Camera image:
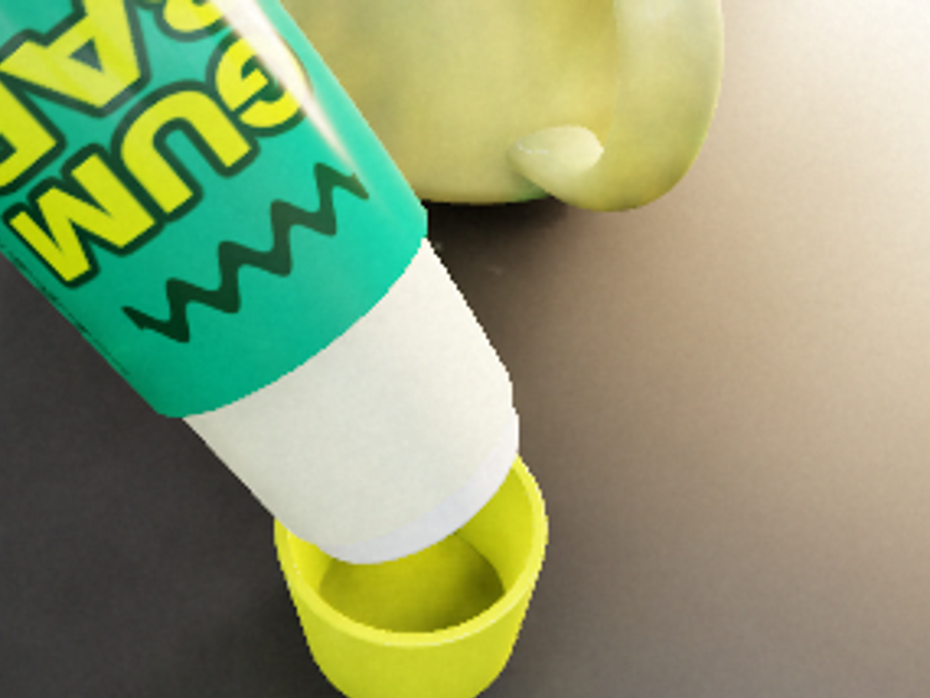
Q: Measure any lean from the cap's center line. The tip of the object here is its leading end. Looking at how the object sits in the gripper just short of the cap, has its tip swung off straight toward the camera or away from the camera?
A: Its tip has swung 16° toward the camera.
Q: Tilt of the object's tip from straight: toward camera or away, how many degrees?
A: Toward, 16°
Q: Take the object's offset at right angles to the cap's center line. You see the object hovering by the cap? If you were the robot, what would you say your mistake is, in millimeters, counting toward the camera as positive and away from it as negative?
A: -0.7 mm
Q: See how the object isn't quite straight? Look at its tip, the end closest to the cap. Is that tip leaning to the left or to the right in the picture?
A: Right
